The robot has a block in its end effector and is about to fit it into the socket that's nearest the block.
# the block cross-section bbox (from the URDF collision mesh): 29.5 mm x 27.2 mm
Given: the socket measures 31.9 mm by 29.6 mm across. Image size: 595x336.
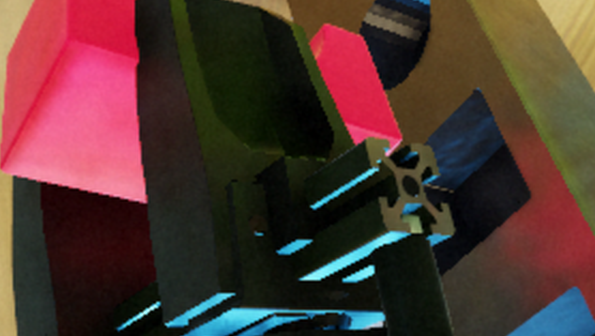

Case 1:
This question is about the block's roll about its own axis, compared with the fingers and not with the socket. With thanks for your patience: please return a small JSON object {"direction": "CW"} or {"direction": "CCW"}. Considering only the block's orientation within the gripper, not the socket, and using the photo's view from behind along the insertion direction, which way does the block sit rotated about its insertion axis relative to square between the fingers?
{"direction": "CCW"}
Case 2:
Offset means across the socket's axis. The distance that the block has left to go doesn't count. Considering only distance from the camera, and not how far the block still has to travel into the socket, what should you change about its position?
Move it farther from the camera
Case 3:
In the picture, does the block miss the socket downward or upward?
It misses upward in the picture.
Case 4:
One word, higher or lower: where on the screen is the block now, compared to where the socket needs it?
higher
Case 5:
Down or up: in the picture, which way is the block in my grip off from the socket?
up
